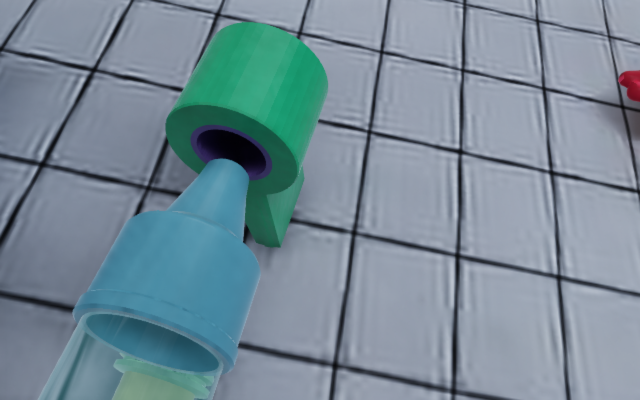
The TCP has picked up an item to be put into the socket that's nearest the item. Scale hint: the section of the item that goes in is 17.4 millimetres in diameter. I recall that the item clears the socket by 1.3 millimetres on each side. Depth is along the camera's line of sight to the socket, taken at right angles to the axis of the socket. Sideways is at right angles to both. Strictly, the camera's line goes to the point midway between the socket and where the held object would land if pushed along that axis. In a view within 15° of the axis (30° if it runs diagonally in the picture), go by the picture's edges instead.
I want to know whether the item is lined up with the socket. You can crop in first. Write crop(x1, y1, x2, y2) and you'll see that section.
crop(70, 60, 340, 330)
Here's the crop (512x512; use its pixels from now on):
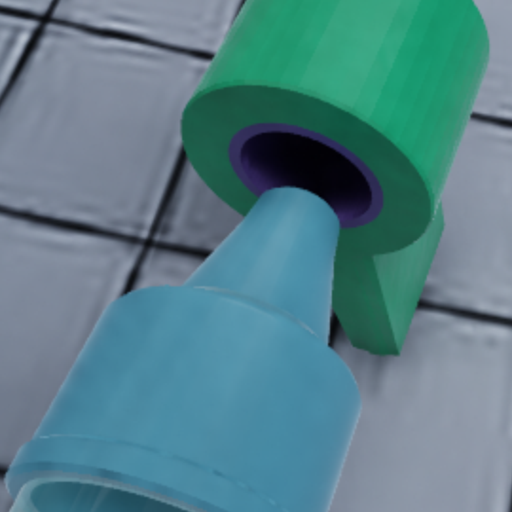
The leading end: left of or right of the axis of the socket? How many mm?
Right, 1.3 mm
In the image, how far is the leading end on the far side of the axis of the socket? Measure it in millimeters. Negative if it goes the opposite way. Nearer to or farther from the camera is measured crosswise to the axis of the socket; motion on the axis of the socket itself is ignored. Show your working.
Leading end at [301, 210], socket at [305, 178]
Gap along the axis ≈ 7.4 mm
Pushed straight in, it lands at [320, 169]
Its miss has a component of 14.6 px toward the camera
Scale that way ≈ 3.79 px/mm
Offset = 14.6 / 3.79 = 3.9 mm
Final answer: -3.9
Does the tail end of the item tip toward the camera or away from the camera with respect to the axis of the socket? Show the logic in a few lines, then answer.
Leading end at [301, 210]
30 mm back along its center line: [219, 399]
If it were straight, that would be at [214, 403]
The difference has a component of 4.9 px toward the camera
At about 2.75 px/mm, that's 4.9 / 2.75 = 1.8 mm
Its tail end leans asin(1.8 / 30) = 3° that way, so its leading end points away from the camera
Final answer: Toward
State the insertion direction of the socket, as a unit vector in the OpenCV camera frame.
[0.26, -0.81, 0.52]
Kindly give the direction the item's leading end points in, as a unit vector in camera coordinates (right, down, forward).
[0.23, -0.79, 0.57]
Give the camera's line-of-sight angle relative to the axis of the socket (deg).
58°
